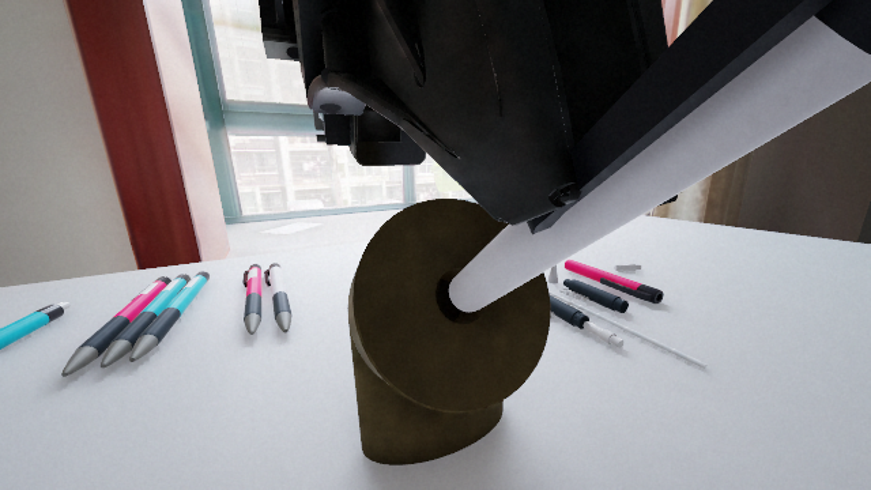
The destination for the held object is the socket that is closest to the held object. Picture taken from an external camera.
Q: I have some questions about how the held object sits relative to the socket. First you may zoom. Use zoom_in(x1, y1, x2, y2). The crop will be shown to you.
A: zoom_in(410, 180, 580, 350)
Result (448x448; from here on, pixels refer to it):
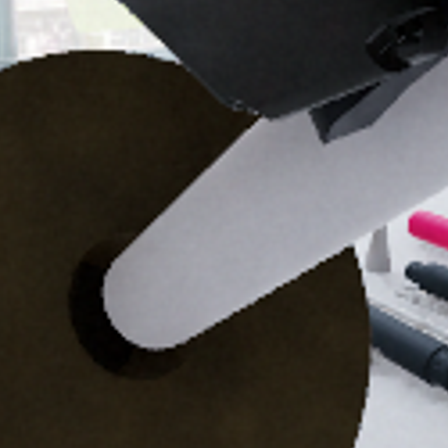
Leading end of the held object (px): (150, 298)
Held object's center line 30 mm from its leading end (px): (321, 168)
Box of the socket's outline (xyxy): [69, 231, 206, 380]
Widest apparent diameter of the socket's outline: 152 px
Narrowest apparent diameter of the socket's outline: 135 px
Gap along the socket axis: 3 mm
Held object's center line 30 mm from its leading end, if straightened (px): (345, 235)
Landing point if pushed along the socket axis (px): (138, 302)
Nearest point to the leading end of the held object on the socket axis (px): (152, 300)

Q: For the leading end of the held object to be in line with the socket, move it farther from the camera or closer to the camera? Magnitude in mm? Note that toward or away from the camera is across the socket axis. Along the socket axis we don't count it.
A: 0 mm

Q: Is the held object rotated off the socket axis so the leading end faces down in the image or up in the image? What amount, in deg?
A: Down, 9°

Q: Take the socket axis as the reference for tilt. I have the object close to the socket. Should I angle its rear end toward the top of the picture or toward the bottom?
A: Bottom
